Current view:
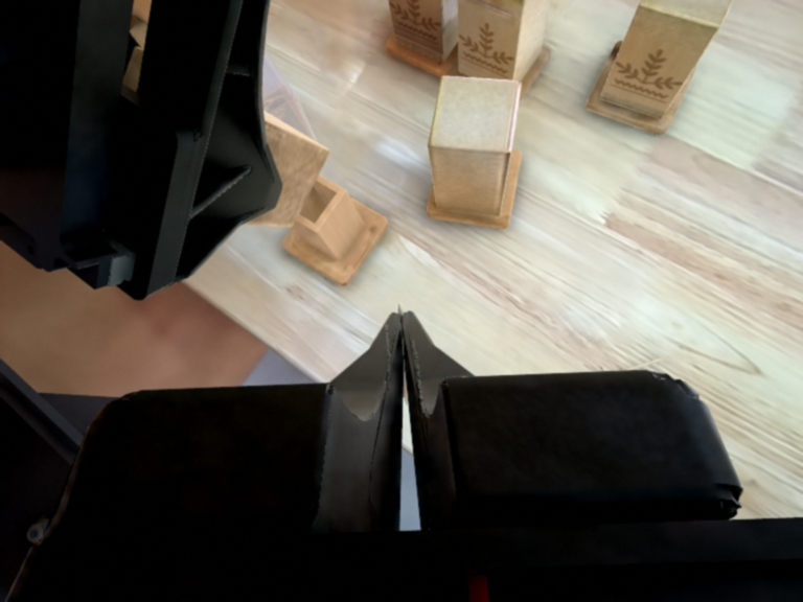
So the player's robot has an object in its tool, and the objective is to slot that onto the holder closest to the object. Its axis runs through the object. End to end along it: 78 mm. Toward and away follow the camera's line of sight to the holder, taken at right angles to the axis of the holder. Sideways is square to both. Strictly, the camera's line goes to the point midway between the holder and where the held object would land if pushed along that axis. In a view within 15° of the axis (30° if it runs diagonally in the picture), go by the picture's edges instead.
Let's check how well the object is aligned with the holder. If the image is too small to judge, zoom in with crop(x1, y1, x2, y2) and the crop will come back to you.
crop(220, 50, 450, 280)
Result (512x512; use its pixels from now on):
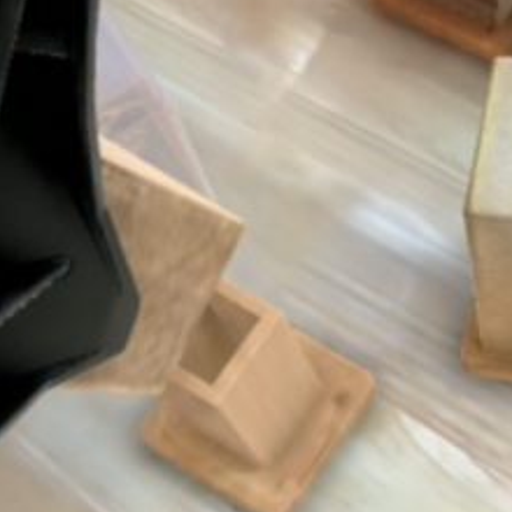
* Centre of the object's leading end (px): (128, 265)
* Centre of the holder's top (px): (201, 331)
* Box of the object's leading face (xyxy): [16, 131, 249, 398]
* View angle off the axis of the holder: 31.2°
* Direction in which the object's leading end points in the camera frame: [0.27, -0.11, 0.96]
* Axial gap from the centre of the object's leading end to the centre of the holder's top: 41.2 mm
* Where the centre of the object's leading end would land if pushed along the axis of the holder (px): (188, 345)
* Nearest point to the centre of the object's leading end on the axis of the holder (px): (144, 249)
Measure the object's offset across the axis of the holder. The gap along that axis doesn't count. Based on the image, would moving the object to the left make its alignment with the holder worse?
Yes
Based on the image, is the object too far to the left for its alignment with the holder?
Yes
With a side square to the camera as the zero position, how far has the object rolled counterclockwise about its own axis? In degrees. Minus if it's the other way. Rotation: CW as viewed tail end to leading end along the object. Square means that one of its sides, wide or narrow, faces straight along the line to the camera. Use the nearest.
-13.6
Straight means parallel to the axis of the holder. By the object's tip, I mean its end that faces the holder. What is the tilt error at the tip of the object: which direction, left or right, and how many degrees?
Right, 18.5°
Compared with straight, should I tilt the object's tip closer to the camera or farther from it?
Closer to the camera.
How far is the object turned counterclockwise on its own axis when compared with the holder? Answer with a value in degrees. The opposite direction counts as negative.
-0.4
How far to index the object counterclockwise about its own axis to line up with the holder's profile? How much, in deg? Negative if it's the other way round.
0.4
